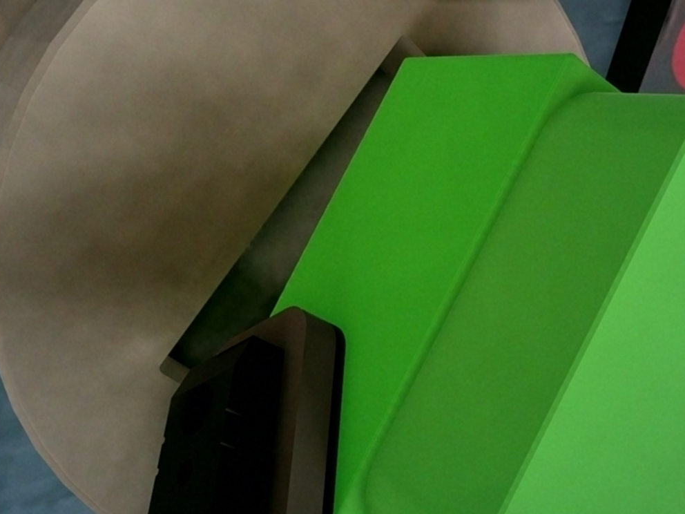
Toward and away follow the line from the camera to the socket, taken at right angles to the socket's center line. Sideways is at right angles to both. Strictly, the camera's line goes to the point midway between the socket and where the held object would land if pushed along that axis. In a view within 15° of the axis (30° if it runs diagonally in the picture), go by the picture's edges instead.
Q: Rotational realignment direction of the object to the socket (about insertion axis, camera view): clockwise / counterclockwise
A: clockwise

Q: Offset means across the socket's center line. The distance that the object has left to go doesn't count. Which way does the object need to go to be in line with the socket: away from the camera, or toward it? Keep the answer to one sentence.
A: It needs to go toward the camera.

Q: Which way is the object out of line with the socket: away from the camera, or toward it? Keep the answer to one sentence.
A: It is out of line away from the camera.

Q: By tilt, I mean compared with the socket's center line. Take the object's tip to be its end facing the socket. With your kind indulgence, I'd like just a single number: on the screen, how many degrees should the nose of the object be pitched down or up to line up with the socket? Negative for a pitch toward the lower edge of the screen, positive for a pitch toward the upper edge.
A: +3.2°

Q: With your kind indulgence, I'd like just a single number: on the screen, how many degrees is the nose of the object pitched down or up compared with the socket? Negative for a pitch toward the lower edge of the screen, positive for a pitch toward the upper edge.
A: -3.2°

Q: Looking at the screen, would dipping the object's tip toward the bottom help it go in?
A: No

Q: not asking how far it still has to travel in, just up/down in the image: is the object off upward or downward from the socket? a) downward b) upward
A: a

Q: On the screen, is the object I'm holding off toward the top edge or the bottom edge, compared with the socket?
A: bottom

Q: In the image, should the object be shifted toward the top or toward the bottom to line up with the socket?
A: Toward the top
